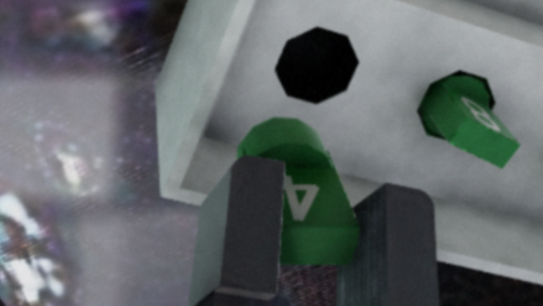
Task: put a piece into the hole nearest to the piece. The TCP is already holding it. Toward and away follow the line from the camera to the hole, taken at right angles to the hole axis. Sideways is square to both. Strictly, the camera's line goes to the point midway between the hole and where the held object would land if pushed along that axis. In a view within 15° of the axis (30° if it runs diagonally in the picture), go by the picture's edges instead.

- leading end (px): [278, 151]
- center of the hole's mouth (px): [317, 66]
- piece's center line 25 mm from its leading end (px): [304, 238]
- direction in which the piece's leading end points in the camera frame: [-0.13, -0.33, 0.93]
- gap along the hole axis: 31.6 mm
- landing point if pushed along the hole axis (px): [254, 73]
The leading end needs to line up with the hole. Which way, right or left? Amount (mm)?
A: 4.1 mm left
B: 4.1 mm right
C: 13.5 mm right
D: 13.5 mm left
C
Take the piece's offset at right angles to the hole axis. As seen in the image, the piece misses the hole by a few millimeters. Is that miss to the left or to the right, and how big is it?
To the left, 13.5 mm
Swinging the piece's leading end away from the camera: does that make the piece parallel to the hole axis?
no
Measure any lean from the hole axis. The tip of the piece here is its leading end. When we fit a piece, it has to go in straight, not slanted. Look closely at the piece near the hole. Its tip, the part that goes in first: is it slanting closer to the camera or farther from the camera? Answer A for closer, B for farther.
B
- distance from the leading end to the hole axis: 14.2 mm
